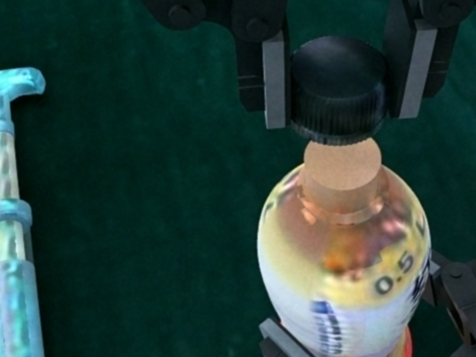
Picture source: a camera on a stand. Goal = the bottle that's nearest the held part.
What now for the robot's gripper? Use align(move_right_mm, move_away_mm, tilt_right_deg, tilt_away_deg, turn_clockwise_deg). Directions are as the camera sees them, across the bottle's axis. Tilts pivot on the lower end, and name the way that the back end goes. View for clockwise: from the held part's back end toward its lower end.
align(1.9, 1.4, -3, -8, 0)
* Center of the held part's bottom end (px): (335,109)
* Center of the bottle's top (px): (342,157)
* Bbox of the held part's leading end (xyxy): [284, 75, 387, 146]
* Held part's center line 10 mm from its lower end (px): (336,84)
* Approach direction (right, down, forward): [0.12, 0.58, 0.80]
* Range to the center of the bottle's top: 25.8 cm
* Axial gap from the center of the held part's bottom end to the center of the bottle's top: 27.4 mm
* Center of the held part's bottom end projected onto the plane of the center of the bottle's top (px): (336,161)
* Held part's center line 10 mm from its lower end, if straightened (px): (335,87)
